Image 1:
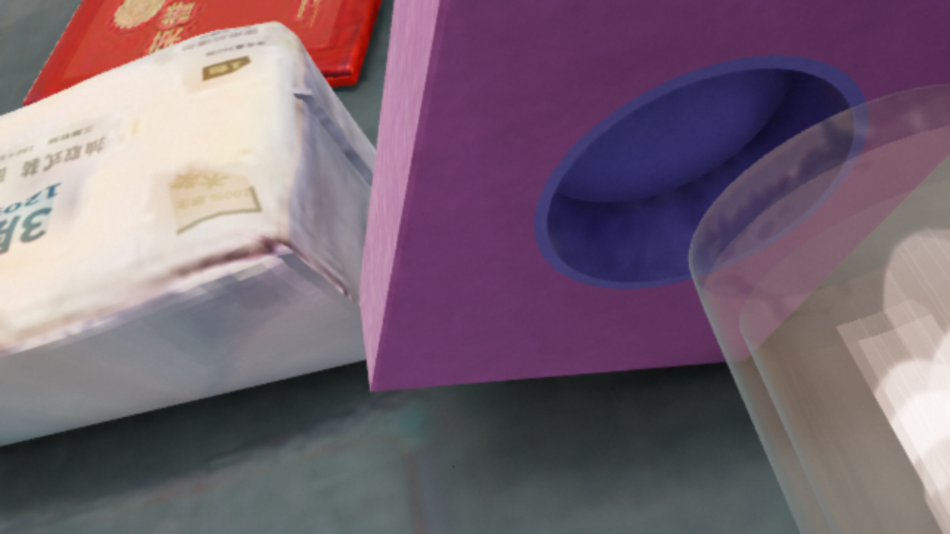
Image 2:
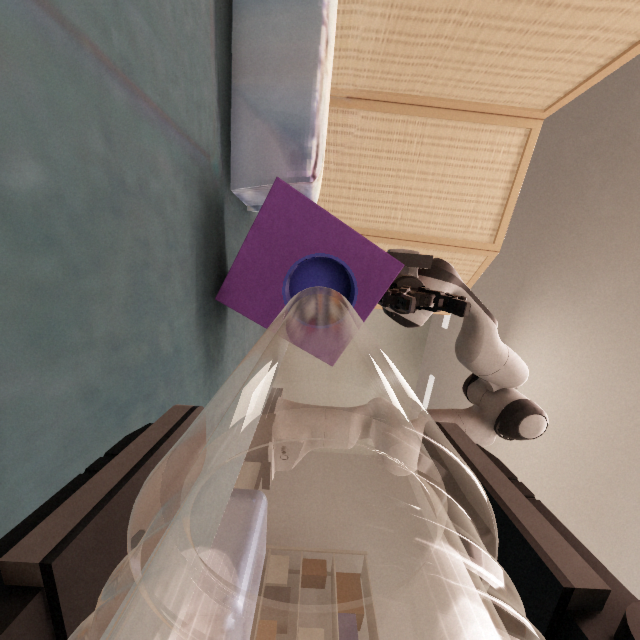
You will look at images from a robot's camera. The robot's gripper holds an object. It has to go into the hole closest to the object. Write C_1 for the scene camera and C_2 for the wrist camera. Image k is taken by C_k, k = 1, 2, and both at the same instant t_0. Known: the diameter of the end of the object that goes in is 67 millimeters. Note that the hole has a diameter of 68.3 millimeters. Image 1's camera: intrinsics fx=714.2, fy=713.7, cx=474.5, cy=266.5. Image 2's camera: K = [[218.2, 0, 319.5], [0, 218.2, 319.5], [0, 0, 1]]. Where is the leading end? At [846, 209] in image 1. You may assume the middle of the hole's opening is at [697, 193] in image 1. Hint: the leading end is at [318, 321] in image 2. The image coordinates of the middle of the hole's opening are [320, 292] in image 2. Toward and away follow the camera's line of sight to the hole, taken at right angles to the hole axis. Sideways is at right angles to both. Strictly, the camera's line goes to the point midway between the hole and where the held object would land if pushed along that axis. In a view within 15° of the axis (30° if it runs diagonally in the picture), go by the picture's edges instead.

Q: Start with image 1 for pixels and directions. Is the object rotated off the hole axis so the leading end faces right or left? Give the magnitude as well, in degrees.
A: Right, 1 degree
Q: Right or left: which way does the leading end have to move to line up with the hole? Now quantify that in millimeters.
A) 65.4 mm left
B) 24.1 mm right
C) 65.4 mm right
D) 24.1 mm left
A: D
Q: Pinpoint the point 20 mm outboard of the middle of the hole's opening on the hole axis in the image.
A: [732, 265]
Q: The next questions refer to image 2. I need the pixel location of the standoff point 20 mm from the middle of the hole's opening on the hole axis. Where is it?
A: [320, 295]
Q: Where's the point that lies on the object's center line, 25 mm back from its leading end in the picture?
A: [318, 329]
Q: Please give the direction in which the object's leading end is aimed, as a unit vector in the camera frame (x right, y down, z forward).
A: [0.00, -0.26, 0.97]
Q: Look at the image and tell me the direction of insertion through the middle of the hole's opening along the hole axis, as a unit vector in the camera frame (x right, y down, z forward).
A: [0.00, -0.27, 0.96]
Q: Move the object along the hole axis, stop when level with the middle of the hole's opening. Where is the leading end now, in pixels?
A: [318, 317]
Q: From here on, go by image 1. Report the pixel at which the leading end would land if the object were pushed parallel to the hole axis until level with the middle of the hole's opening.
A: [810, 153]
